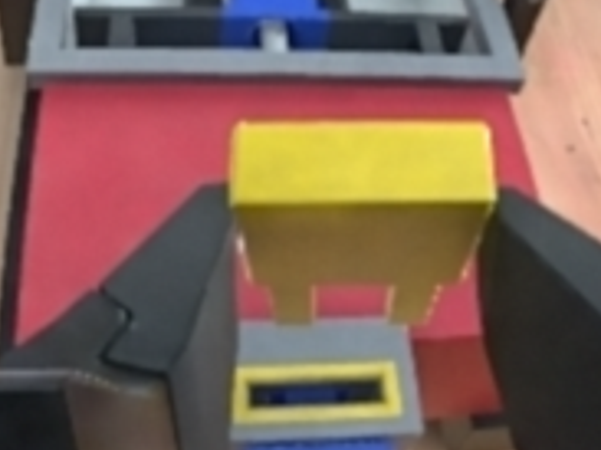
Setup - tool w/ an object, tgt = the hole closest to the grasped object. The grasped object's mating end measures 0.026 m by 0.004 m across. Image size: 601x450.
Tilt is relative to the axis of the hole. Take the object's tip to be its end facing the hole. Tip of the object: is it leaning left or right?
Right.
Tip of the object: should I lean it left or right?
Left.
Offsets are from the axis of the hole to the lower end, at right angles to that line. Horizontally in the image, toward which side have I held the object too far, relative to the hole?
The right.
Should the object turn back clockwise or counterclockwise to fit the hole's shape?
counterclockwise
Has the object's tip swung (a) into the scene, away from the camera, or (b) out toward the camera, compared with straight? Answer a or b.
a
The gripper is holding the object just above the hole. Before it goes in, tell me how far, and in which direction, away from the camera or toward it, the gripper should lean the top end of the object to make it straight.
12.1 degrees, away from the camera
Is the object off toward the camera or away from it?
away
